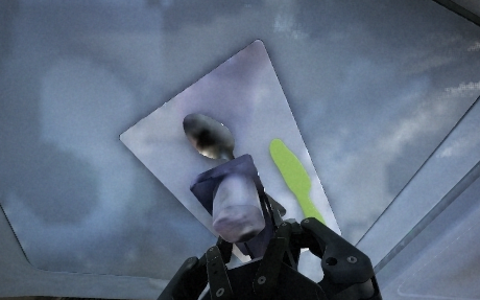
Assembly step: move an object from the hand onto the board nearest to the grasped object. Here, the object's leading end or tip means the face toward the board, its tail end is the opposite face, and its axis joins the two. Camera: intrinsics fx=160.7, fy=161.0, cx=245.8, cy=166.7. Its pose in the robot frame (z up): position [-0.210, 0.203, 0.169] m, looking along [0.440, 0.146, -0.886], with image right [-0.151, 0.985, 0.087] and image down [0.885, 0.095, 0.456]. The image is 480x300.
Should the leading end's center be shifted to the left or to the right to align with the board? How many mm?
Right, 13.1 mm

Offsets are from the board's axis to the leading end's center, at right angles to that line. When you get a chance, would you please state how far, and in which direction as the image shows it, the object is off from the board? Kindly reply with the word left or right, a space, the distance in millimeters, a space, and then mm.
left 13.1 mm

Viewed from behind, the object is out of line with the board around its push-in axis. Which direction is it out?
Clockwise

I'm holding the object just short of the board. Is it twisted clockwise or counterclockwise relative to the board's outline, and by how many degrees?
Clockwise, 9 degrees.

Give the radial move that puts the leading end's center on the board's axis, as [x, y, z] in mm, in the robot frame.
[-5.1, 12.2, 0.0]

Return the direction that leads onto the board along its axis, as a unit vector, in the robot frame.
[0.00, 0.00, -1.00]

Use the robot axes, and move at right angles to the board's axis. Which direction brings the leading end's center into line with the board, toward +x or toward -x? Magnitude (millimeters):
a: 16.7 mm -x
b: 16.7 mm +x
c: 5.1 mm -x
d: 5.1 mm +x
c

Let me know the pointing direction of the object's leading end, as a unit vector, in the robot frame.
[-0.13, -0.05, -0.99]

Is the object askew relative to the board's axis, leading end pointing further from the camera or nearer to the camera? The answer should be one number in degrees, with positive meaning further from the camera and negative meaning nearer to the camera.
-8

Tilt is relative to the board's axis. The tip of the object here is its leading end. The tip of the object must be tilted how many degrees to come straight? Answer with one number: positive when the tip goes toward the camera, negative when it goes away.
-8°

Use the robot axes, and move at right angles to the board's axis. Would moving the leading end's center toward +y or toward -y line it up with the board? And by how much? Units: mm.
+y, 12.2 mm

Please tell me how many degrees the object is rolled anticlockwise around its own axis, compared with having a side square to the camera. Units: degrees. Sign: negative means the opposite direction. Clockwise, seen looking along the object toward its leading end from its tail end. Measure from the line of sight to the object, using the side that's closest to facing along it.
+14

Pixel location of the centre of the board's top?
x=255, y=198

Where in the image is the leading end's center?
x=246, y=212

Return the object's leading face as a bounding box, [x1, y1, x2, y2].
[188, 152, 284, 249]

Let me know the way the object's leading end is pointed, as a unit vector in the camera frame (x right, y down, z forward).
[-0.12, -0.57, 0.81]

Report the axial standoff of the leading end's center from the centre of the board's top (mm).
20.3 mm

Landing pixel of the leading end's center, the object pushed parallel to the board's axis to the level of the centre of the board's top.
x=244, y=201

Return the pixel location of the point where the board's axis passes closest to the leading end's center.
x=257, y=210
